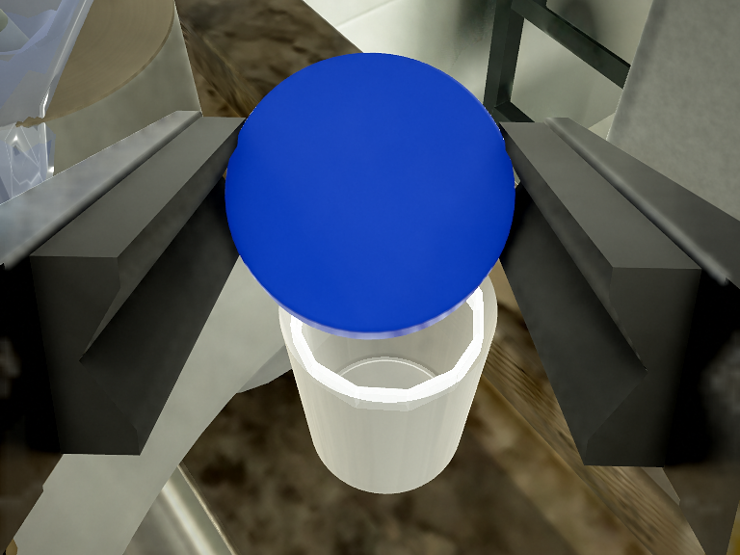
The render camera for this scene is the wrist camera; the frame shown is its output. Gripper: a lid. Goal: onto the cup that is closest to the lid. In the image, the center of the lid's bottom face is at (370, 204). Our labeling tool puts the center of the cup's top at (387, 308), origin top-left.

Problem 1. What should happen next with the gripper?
Tilt the lid's top 26 degrees farther from the camera, pivoting on its bottom. Shift the lid 3.4 mm right. Then slide it straight on.

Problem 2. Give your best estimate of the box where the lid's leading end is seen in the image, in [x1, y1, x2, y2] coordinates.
[235, 77, 505, 339]

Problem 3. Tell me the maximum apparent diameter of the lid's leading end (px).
270

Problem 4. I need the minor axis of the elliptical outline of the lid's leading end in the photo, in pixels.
260

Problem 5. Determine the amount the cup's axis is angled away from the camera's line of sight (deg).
33

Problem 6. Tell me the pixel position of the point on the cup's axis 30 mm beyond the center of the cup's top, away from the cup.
(389, 212)

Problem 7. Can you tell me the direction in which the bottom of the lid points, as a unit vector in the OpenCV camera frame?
[0.00, 0.17, 0.99]

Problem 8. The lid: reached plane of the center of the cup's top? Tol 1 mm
no

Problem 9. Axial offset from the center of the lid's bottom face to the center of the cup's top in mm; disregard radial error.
31.9 mm

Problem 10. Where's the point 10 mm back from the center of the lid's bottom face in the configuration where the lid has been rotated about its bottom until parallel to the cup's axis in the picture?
(369, 162)

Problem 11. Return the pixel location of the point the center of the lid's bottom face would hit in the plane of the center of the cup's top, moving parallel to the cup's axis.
(371, 308)

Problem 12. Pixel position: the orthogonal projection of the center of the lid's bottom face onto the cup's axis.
(390, 205)
